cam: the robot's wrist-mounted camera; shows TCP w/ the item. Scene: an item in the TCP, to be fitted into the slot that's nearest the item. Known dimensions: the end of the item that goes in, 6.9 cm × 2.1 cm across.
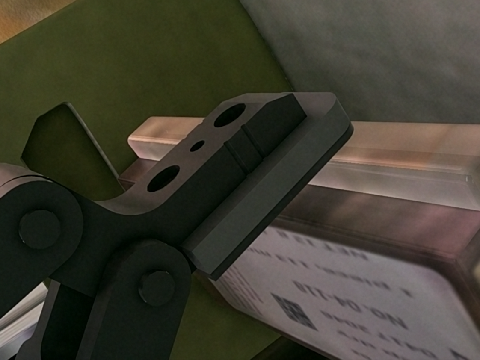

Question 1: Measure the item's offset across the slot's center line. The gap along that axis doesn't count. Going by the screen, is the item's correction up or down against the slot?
The correction is up on the screen.
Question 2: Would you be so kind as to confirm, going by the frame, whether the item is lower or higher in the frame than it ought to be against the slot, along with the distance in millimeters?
Lower, 2.2 mm
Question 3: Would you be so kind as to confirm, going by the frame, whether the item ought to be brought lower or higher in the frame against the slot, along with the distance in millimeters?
Higher, 2.2 mm
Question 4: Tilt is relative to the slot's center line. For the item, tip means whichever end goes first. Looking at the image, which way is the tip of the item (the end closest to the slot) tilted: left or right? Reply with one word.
left
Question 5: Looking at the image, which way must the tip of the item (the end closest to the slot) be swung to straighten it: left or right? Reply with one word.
right
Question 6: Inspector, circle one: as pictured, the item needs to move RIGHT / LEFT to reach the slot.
Left
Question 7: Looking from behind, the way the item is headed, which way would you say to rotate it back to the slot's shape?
Clockwise.
